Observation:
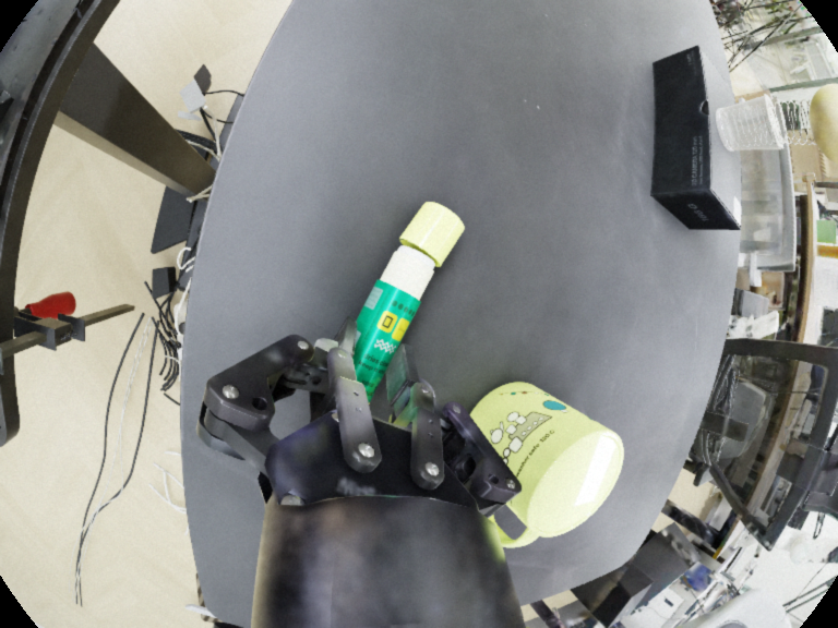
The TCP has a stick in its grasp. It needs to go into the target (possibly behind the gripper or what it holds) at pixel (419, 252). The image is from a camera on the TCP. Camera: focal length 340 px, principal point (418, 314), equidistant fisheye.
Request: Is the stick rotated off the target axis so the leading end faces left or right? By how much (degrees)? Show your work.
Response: Leading end at (417, 255)
50 mm back along its center line: (380, 327)
If it were straight, that would be at (372, 323)
The difference has a component of 8.7 px right
At about 1.65 px/mm, that's 8.7 / 1.65 = 5.3 mm
Its back end leans asin(5.3 / 50) = 6° that way, so its leading end points left
=> 6° left
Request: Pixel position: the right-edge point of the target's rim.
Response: (438, 265)
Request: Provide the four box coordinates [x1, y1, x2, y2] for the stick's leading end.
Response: [399, 245, 435, 265]
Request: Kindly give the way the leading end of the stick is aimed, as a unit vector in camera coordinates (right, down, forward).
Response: [0.45, -0.89, 0.06]
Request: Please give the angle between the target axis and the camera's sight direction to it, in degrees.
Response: 79
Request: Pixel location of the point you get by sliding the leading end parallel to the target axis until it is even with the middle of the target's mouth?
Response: (419, 252)
